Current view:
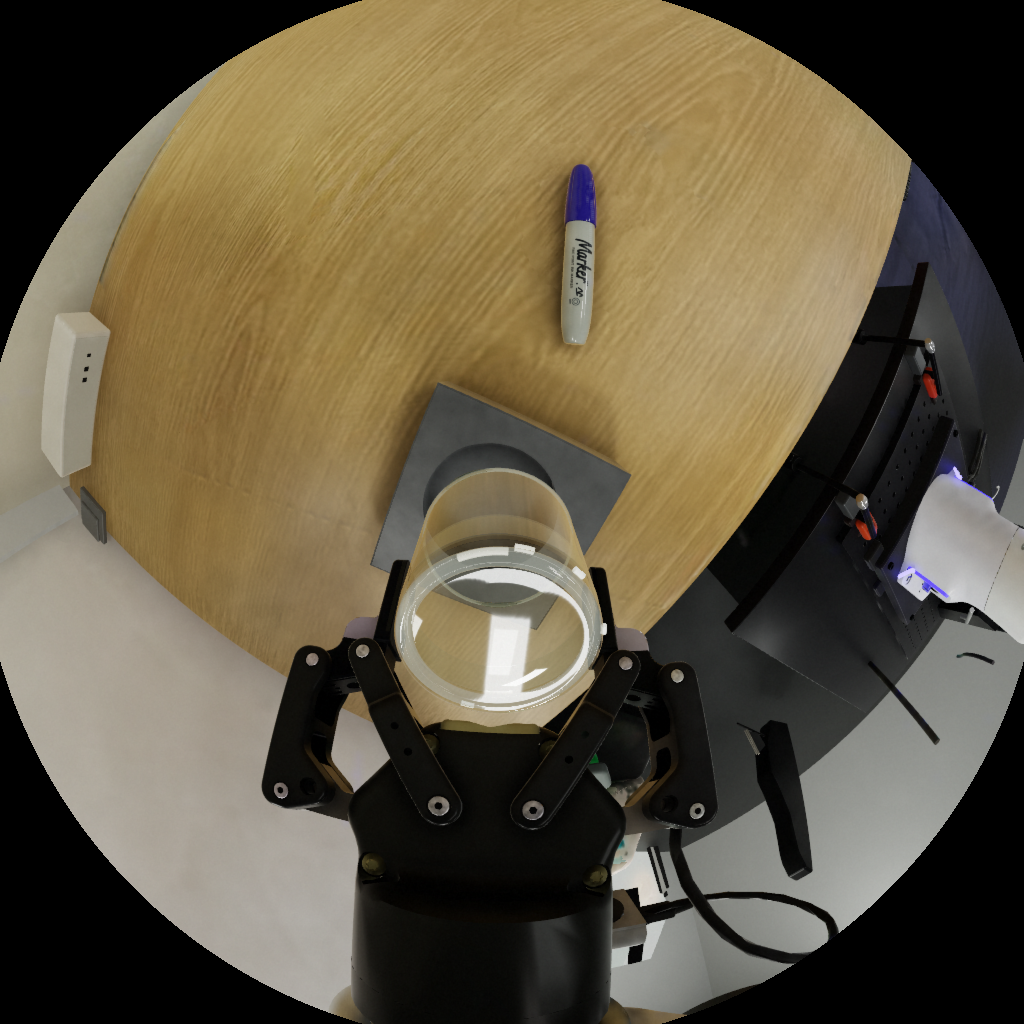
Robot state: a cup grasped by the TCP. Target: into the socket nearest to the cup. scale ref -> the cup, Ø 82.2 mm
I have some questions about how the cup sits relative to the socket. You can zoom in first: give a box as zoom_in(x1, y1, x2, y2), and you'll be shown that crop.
zoom_in(260, 340, 620, 700)
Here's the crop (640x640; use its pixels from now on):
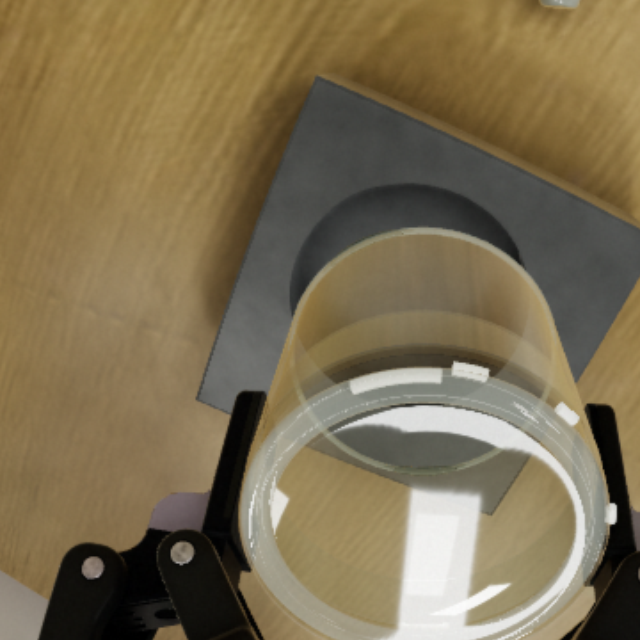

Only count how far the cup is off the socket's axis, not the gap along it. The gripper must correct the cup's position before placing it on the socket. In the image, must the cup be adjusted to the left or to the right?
To the left

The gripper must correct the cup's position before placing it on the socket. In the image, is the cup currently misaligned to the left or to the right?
To the right

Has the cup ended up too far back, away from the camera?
Yes

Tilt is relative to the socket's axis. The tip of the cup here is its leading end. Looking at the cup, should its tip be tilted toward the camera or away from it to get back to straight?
toward

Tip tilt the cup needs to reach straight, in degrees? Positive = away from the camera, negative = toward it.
-2°

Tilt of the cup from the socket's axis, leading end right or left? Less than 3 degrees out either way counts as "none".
none

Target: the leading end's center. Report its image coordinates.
[421, 358]

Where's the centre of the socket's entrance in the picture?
[407, 303]

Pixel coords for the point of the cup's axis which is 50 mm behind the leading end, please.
[421, 445]

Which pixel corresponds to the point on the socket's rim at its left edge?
[287, 294]

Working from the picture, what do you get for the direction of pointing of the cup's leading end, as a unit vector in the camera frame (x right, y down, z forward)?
[-0.04, -0.34, 0.94]

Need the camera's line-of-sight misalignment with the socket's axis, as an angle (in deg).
21 degrees

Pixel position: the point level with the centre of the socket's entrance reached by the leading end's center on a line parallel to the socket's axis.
[423, 312]
